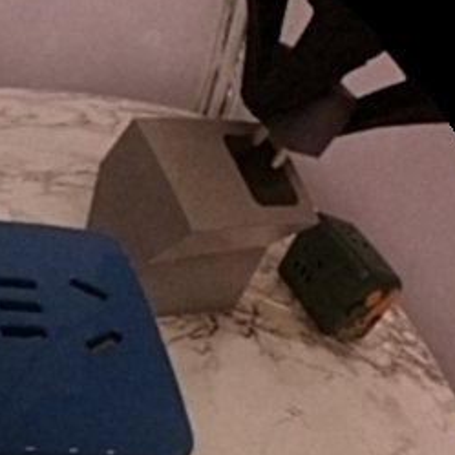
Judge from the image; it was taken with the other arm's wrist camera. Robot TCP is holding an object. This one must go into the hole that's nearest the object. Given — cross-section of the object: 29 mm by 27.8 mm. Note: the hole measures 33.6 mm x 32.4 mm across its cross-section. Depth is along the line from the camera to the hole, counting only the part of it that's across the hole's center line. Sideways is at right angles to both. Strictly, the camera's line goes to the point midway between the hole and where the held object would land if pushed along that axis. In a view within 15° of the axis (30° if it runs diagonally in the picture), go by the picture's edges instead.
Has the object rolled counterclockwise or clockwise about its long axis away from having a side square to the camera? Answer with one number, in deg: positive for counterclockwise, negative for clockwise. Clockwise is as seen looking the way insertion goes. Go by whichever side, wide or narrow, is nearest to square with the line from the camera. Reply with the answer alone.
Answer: -30
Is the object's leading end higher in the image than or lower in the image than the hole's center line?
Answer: higher
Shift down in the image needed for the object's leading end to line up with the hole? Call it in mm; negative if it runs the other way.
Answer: 4.5
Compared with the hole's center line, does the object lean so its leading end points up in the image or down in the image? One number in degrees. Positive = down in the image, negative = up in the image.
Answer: 14
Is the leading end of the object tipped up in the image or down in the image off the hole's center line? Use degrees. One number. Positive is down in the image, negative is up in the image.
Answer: 14
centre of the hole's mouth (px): (263, 169)
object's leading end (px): (263, 155)
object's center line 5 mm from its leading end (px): (269, 147)
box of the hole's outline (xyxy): [219, 133, 301, 206]
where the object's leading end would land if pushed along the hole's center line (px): (256, 159)
